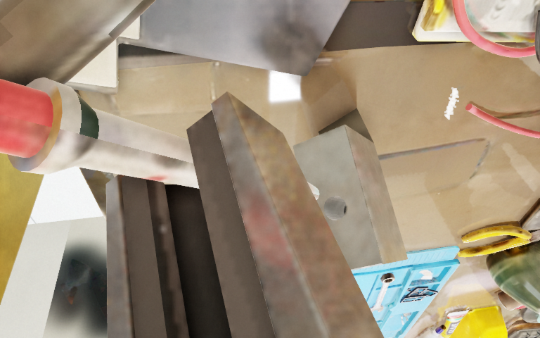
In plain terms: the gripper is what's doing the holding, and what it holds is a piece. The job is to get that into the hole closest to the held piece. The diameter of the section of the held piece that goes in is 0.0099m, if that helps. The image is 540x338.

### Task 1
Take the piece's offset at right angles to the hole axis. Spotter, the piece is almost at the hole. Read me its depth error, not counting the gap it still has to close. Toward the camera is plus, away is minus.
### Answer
+2 mm

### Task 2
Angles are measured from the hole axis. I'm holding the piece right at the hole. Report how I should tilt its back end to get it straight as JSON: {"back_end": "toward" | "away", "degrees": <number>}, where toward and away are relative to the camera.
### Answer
{"back_end": "away", "degrees": 4}

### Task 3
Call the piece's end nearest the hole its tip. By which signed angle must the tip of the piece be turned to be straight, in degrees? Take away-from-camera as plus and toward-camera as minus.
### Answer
-4°

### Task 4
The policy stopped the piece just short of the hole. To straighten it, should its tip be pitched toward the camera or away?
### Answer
Its tip should be pitched toward the camera.

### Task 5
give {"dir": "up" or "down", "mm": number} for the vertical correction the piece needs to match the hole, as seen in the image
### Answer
{"dir": "down", "mm": 4}
